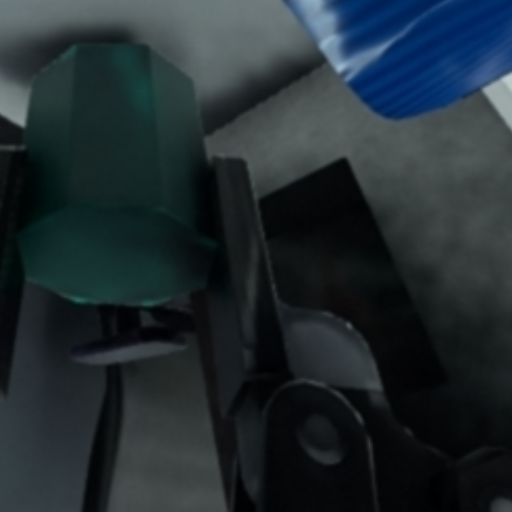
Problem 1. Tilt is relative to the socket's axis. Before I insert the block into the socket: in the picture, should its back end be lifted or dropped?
Dropped
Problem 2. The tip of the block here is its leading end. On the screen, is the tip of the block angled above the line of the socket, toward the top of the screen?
No
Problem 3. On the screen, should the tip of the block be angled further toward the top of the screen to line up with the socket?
Yes
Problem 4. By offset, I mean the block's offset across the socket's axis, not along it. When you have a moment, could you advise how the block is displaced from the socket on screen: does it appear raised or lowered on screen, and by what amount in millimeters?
Raised, 6.2 mm
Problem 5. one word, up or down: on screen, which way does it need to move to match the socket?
down
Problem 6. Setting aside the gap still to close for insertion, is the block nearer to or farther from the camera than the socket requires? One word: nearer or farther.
farther
